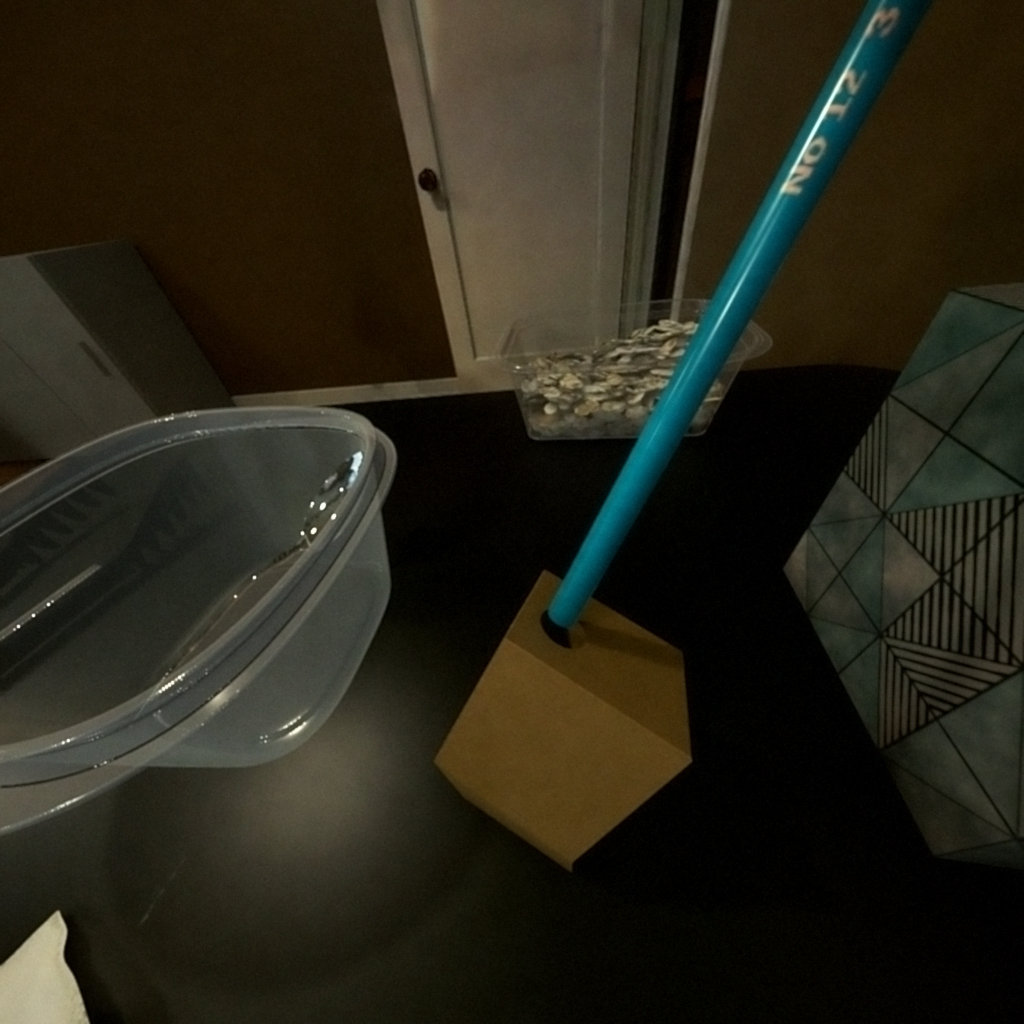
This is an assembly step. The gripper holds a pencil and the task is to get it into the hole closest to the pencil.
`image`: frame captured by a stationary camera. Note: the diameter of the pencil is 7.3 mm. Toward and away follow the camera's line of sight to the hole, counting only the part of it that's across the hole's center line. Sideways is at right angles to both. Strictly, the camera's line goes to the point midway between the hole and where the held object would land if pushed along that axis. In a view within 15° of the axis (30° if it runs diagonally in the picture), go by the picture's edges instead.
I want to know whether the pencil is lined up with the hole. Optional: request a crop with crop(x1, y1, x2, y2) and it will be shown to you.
crop(460, 510, 640, 690)
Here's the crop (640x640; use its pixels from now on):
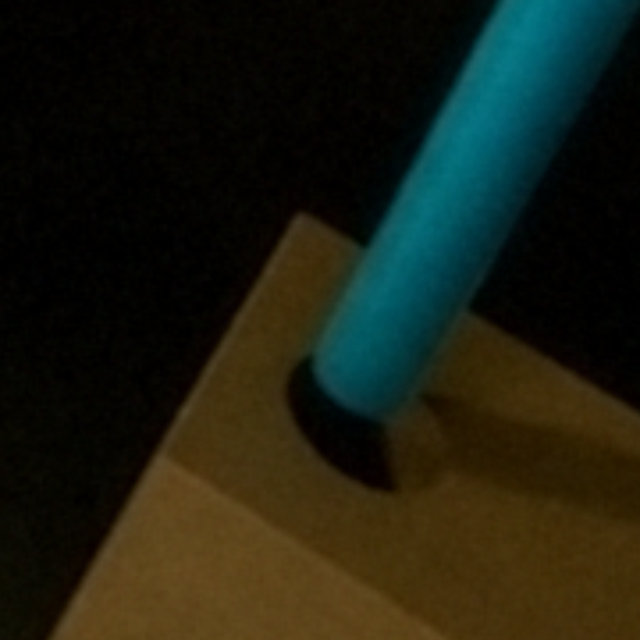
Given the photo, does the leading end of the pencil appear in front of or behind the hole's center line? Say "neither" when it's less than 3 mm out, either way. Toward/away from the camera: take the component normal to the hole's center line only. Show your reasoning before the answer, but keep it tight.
Leading end at [357, 387], hole at [365, 419]
Gap along the axis ≈ 1.4 mm
Pushed straight in, it lands at [348, 400]
Its miss has a component of 4.8 px away from the viewer
Scale that way ≈ 8.85 px/mm
Offset = 4.8 / 8.85 = 0.5 mm
Final answer: neither
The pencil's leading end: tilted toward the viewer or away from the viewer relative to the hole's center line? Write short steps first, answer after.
Leading end at [357, 387]
20 mm back along its center line: [483, 158]
If it were straight, that would be at [496, 173]
The difference has a component of 6.5 px away from the viewer
At about 6.96 px/mm, that's 6.5 / 6.96 = 0.9 mm
Its back end leans asin(0.9 / 20) = 3° that way, so its leading end points toward the viewer
Final answer: toward
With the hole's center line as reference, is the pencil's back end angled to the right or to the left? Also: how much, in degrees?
3 deg left
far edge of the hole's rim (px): [394, 375]
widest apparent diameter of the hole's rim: 185 px
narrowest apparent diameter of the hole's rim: 111 px
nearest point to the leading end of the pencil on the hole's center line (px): [374, 406]
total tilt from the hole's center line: 4 deg
